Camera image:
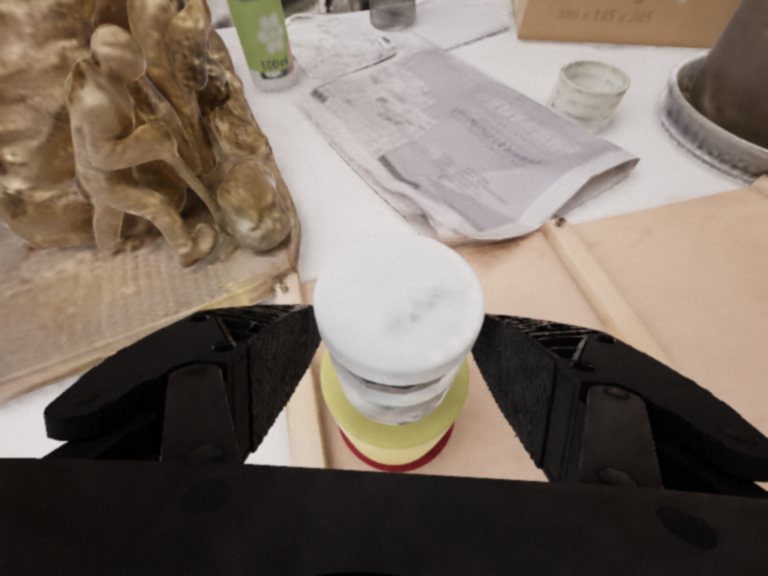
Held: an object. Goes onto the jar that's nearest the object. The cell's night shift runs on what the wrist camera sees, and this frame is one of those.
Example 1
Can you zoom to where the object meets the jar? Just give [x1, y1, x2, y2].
[230, 190, 500, 460]
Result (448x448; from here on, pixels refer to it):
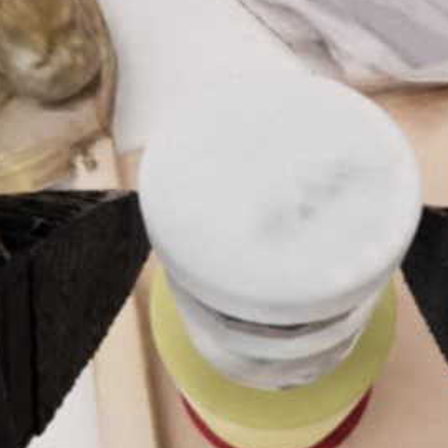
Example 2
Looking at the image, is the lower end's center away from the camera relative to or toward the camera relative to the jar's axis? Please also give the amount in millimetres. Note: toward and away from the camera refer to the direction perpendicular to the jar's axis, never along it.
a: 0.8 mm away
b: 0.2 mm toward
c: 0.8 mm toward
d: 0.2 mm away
a
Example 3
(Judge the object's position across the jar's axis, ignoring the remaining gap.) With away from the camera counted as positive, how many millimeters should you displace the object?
-0.8 mm
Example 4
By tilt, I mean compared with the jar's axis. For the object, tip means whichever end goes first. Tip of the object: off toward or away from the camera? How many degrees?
Toward, 6°
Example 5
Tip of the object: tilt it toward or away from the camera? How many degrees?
Away, 6°
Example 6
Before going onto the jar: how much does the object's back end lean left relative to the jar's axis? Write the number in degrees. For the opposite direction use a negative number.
-1
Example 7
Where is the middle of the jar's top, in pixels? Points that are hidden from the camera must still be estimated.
(277, 218)
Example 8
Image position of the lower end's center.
(278, 195)
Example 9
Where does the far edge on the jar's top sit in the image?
(283, 127)
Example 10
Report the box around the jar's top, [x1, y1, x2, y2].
[165, 127, 389, 329]
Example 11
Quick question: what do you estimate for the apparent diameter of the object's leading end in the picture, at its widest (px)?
270 px
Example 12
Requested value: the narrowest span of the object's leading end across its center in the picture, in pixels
225 px
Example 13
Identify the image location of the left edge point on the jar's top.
(166, 210)
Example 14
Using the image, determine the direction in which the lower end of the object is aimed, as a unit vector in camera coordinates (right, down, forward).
[-0.02, 0.61, 0.79]
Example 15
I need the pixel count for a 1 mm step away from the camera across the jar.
3.8
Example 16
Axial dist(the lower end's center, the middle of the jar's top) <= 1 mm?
no
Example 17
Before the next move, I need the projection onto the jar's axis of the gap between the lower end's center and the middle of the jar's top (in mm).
9.7 mm
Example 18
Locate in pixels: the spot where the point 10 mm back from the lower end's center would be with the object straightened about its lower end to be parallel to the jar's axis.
(279, 172)
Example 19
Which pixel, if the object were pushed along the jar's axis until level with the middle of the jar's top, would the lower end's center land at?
(277, 215)
